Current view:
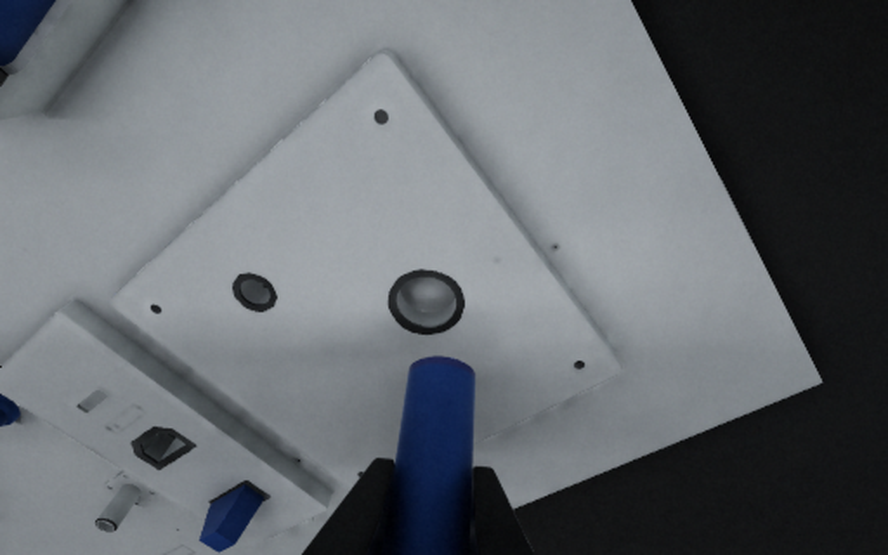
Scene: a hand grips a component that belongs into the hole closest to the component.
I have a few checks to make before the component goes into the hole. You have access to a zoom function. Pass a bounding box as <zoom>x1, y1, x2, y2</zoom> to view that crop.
<zoom>240, 135, 660, 555</zoom>
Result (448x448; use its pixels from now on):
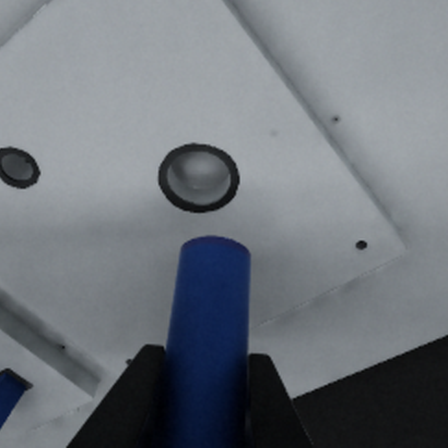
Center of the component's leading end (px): [215, 253]
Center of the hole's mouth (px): [198, 179]
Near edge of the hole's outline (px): [201, 151]
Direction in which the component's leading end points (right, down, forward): [0.08, -0.75, 0.66]
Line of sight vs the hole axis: 33.4°
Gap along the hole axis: 25.1 mm
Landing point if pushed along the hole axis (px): [220, 190]
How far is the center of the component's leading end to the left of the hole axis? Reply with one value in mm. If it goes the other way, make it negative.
-6.2
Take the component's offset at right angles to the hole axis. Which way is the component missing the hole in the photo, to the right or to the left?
It's missing it to the right.
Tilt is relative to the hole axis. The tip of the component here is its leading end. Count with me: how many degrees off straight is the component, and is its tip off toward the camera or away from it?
19.1 degrees, toward the camera.
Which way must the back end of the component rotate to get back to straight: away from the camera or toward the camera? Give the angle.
Toward the camera, 19.1°
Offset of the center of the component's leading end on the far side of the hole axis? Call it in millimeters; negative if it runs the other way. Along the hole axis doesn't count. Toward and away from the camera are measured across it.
2.7
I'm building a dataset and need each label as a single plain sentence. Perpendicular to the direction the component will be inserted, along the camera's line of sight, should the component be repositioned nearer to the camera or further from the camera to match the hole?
It should be repositioned nearer to the camera.
